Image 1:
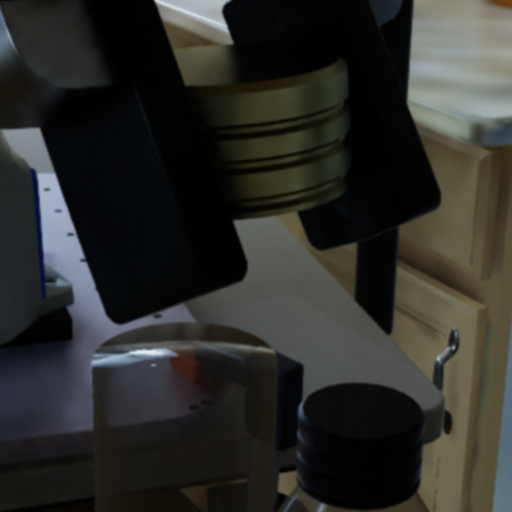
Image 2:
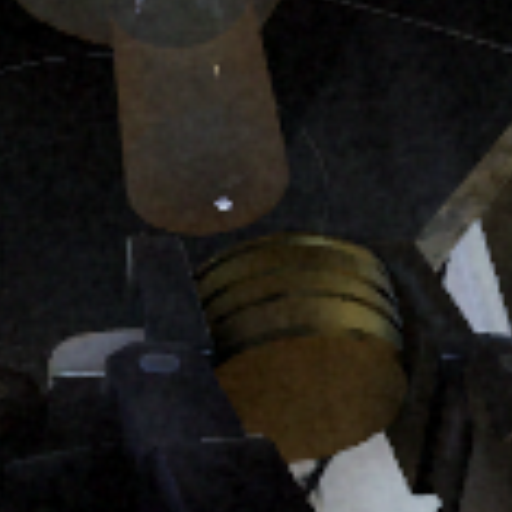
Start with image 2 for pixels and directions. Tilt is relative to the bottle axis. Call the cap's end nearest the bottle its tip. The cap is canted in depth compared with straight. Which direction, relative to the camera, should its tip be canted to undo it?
Toward the camera
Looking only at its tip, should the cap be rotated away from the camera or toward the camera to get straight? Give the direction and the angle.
Toward the camera, 6°
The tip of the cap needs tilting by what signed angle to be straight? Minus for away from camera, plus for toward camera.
+6°
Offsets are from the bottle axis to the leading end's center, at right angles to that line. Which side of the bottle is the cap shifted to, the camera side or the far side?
The far side, 2.3 mm.
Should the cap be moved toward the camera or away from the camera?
toward the camera
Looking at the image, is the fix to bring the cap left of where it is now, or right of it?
The fix is to bring it left.
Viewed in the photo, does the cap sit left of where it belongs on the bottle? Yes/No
No
